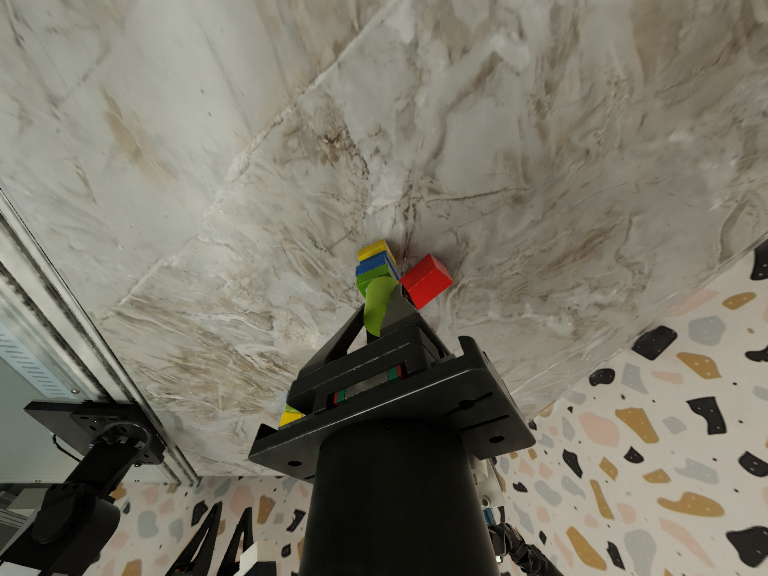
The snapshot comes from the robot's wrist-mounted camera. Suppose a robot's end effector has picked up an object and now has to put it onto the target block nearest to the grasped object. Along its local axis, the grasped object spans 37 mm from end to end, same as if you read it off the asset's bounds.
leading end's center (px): [384, 291]
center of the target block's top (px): [379, 291]
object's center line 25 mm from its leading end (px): [384, 310]
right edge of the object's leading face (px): [402, 290]
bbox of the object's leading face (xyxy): [366, 275, 402, 305]
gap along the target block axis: 3 mm
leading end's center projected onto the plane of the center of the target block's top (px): [384, 289]
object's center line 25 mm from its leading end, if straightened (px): [386, 313]
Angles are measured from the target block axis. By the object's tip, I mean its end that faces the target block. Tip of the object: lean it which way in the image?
Left
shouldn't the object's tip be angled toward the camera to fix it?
yes
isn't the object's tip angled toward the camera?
no
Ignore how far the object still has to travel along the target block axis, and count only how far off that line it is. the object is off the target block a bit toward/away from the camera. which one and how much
toward, 2 mm
